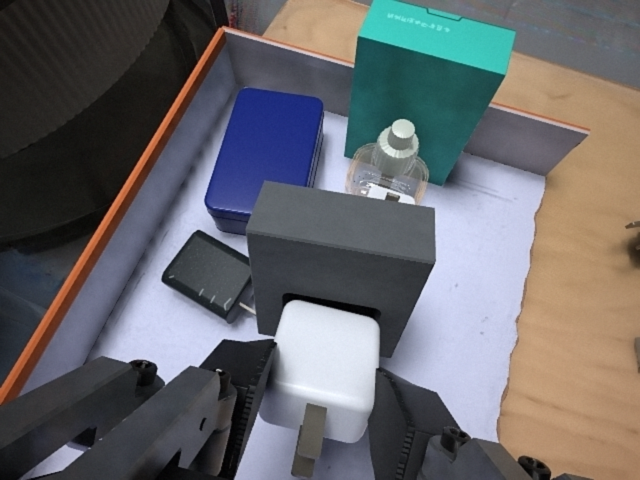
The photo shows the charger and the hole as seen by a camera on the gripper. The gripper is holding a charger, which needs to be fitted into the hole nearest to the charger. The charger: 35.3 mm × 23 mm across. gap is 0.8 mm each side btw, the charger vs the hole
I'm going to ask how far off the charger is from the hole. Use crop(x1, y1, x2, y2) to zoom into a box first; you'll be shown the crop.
crop(190, 220, 450, 480)
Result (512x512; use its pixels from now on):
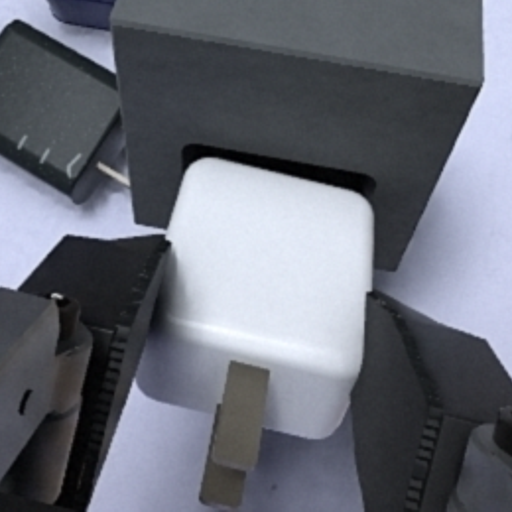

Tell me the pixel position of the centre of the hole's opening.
(274, 191)

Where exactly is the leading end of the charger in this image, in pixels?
(273, 208)

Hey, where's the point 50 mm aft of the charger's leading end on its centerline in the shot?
(228, 468)

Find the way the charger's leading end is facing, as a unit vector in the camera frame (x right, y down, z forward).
[0.14, -0.56, 0.81]

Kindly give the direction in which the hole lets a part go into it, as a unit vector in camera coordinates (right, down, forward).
[0.17, -0.75, 0.64]

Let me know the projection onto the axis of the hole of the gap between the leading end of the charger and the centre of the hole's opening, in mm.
3.5 mm

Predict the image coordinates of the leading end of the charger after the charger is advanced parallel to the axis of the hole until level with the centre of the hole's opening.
(276, 192)

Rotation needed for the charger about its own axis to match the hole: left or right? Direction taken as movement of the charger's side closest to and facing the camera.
Left

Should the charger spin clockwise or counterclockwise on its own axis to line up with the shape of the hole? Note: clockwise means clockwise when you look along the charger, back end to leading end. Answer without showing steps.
Counterclockwise

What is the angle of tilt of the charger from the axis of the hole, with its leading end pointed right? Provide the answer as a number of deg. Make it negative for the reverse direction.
0

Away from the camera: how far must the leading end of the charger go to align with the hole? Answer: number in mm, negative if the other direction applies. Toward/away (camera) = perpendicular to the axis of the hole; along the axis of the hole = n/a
-0.1

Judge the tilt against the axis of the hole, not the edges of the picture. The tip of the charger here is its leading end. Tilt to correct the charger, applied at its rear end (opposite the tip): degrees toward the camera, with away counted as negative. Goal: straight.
-15°

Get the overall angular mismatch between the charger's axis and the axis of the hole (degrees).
15 degrees
